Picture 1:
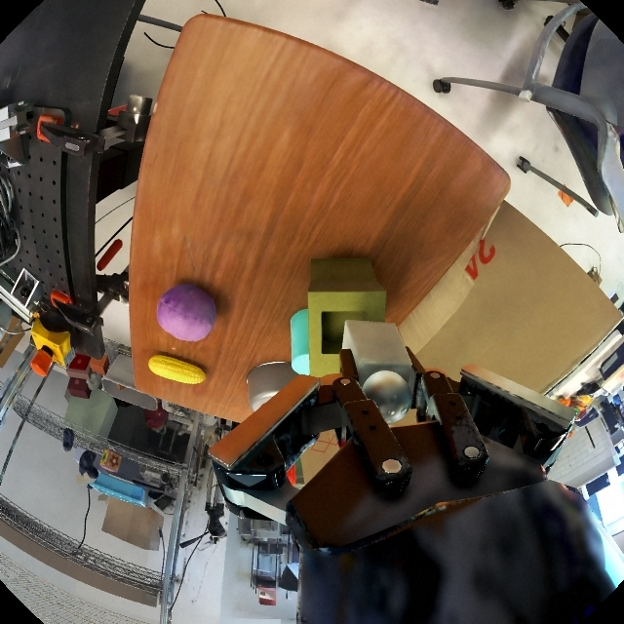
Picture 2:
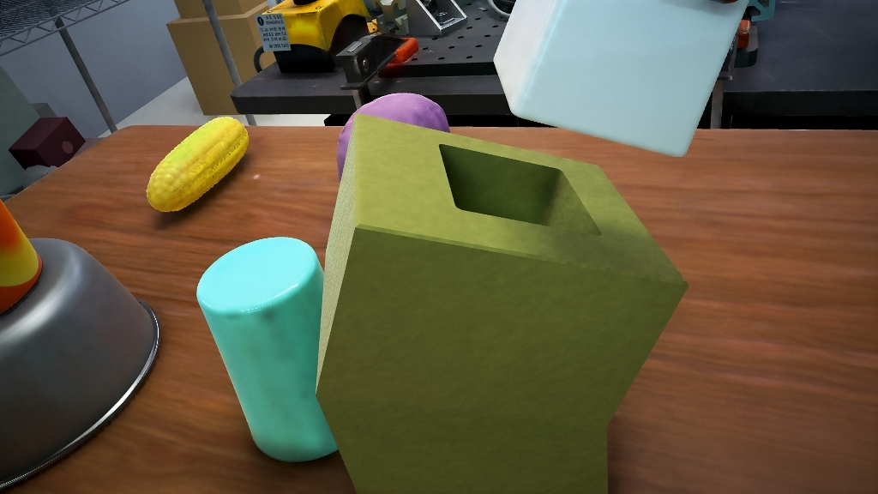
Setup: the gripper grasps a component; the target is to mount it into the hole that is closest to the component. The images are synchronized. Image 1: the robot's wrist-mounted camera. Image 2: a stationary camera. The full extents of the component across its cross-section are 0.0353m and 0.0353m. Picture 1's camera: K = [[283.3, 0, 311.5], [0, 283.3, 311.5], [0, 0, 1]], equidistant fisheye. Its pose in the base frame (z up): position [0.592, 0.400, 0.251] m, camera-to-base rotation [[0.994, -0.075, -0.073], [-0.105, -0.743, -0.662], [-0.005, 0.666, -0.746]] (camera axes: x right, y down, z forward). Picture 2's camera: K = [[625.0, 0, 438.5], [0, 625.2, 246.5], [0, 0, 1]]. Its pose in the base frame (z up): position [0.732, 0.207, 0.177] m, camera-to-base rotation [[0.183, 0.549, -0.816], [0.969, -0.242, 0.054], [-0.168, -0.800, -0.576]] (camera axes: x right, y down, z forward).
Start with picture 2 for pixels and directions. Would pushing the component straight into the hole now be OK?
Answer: No. Twist the component 5° counterclockwise, as seen from its rear end. Move the component 7.1 mm left and 13.1 mm farther from the camera. Then guide it straight in.
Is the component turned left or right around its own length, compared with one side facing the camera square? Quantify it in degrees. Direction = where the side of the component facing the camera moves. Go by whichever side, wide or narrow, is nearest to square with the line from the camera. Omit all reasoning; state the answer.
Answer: Right, 19°
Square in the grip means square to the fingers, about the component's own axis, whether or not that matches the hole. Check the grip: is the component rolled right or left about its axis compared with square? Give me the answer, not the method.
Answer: Left
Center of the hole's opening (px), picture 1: [344, 333]
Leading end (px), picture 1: [367, 344]
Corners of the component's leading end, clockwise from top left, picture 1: [345, 319], [395, 322], [387, 367], [339, 365]
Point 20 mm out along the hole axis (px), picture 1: [345, 343]
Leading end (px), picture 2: [579, 107]
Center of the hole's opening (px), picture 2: [515, 186]
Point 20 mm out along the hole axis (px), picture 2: [542, 112]
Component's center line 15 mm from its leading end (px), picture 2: [607, 35]
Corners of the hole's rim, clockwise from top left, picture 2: [437, 143], [561, 169], [603, 236], [456, 208]
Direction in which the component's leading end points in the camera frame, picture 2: [-0.26, 0.82, 0.51]
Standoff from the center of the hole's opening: 27.2 mm
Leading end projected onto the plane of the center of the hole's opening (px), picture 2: [535, 217]
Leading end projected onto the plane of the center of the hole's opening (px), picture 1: [362, 331]
